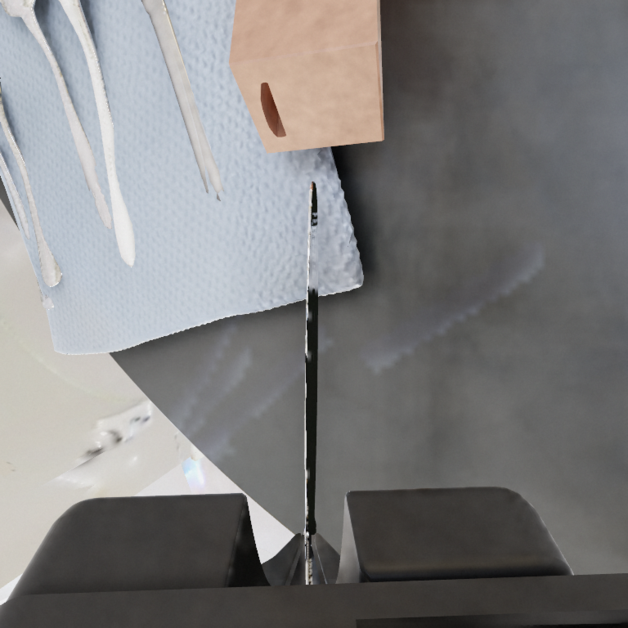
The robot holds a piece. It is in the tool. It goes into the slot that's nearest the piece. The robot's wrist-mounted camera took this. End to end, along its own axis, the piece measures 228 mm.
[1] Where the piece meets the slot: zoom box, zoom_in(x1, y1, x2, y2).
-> zoom_in(110, 10, 470, 370)
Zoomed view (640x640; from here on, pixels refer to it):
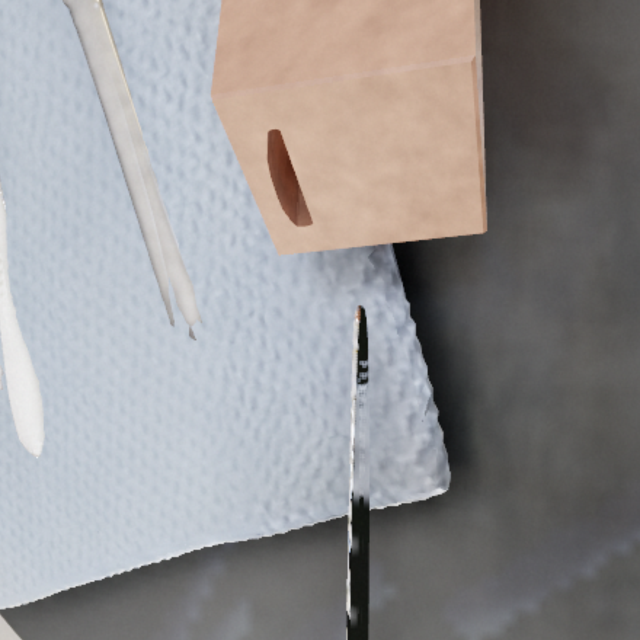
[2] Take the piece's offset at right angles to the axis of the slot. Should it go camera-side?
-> Yes.
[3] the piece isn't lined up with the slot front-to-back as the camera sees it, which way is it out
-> back, away from the camera
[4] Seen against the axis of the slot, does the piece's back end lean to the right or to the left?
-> right
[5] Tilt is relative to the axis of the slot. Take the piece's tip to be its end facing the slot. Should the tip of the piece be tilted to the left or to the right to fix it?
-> The tip should be tilted to the right.
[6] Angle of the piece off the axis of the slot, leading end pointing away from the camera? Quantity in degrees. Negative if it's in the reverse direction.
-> -31.2
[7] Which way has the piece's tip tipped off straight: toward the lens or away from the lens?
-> Toward the lens, by 31.2°.
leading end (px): (360, 305)
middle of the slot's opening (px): (285, 182)
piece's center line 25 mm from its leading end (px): (357, 459)
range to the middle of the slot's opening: 12.7 cm
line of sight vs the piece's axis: 85.5°
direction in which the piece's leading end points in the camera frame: [0.02, -0.98, -0.21]
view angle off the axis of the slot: 46.9°
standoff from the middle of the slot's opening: 7.5 mm
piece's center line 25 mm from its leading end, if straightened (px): (356, 444)
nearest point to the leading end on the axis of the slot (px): (282, 224)
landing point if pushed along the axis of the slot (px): (361, 266)
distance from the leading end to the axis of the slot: 21.3 mm
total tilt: 31.3°
